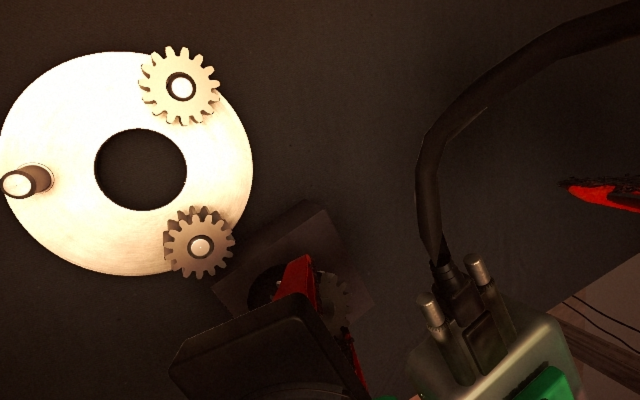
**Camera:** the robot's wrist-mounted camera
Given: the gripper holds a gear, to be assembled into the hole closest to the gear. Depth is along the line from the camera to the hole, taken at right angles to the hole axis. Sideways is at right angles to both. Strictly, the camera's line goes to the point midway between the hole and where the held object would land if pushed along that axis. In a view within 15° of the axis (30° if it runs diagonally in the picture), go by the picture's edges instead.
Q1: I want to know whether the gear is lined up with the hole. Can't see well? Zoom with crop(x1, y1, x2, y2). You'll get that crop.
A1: crop(180, 210, 330, 360)
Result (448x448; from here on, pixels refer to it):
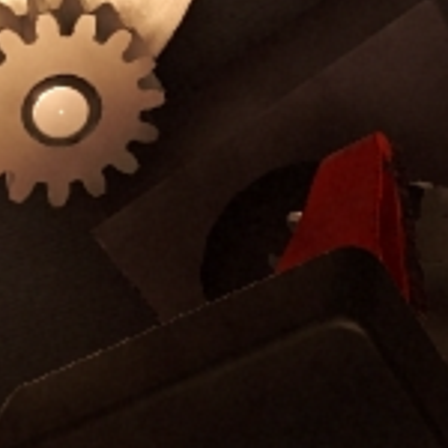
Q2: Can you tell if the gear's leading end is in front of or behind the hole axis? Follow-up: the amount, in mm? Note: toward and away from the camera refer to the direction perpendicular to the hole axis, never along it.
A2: In front, 6.4 mm
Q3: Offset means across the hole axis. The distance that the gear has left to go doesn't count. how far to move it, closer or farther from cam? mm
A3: farther, 6.4 mm
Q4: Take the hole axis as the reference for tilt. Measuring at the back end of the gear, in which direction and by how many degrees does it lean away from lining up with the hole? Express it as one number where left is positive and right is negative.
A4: -16°
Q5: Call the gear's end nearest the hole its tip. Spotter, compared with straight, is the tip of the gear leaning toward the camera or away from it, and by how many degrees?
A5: Away from the camera, 5°
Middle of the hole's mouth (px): (301, 256)
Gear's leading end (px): (357, 276)
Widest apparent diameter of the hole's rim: 208 px
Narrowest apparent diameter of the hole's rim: 171 px
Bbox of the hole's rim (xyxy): [201, 160, 393, 350]
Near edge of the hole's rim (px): (246, 185)
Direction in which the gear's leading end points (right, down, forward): [-0.58, 0.05, 0.82]
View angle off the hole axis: 32°
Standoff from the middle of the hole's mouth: 29.2 mm
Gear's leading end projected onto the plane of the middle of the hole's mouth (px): (310, 218)
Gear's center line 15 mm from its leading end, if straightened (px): (385, 312)
